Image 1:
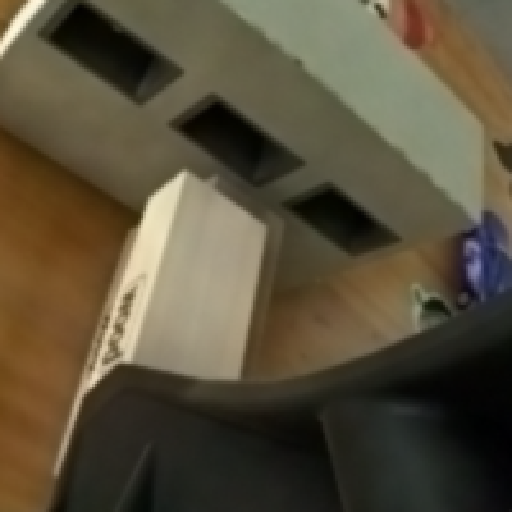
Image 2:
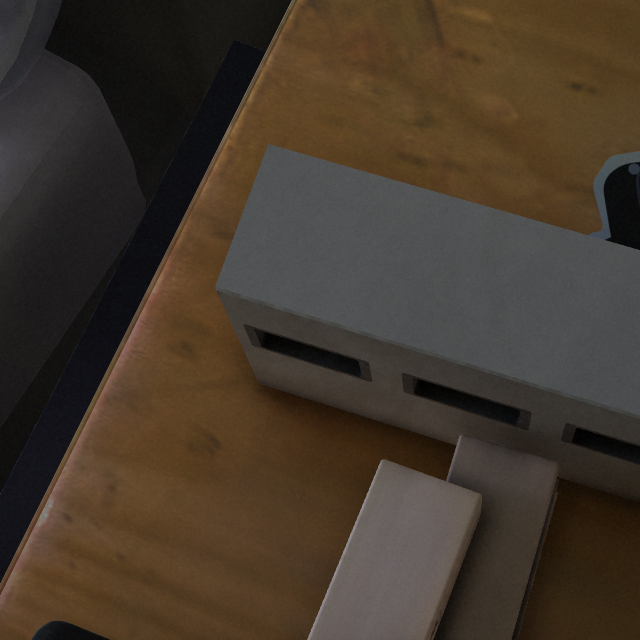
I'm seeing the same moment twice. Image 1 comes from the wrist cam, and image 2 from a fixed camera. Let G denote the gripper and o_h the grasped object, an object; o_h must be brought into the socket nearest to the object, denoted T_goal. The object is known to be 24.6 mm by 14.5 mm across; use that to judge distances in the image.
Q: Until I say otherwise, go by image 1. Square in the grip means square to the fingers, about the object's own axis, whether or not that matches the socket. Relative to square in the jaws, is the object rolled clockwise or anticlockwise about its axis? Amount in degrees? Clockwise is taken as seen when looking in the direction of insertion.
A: 1.6 degrees anticlockwise
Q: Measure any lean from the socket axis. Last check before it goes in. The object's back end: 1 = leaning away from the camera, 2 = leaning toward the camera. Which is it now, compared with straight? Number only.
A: 2
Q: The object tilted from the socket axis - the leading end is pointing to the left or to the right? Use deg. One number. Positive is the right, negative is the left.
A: -1.5
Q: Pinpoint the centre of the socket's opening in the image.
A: (236, 143)
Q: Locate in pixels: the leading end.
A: (209, 211)
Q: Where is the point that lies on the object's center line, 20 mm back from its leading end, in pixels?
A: (191, 280)
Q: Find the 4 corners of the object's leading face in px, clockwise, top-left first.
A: (148, 197), (185, 167), (269, 225), (229, 250)
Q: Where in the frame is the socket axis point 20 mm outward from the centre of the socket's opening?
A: (218, 209)
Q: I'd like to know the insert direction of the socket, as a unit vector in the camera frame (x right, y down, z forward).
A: [0.22, -0.84, 0.49]
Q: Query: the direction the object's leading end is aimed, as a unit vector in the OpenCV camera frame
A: [0.17, -0.77, 0.61]
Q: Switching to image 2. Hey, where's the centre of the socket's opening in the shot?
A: (465, 401)
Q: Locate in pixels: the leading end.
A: (432, 485)
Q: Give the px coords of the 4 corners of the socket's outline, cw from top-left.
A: (412, 377), (520, 410), (517, 426), (413, 393)
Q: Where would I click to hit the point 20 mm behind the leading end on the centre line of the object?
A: (401, 564)
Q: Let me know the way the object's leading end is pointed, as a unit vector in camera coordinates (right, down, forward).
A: [0.38, -0.85, 0.37]
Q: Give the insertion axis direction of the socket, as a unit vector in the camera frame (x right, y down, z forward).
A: [0.32, -0.91, 0.25]
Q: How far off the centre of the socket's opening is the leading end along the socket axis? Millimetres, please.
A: 21.2 mm
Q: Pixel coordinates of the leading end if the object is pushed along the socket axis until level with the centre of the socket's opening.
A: (459, 400)
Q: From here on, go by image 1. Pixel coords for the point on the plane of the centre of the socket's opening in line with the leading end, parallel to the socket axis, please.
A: (229, 141)
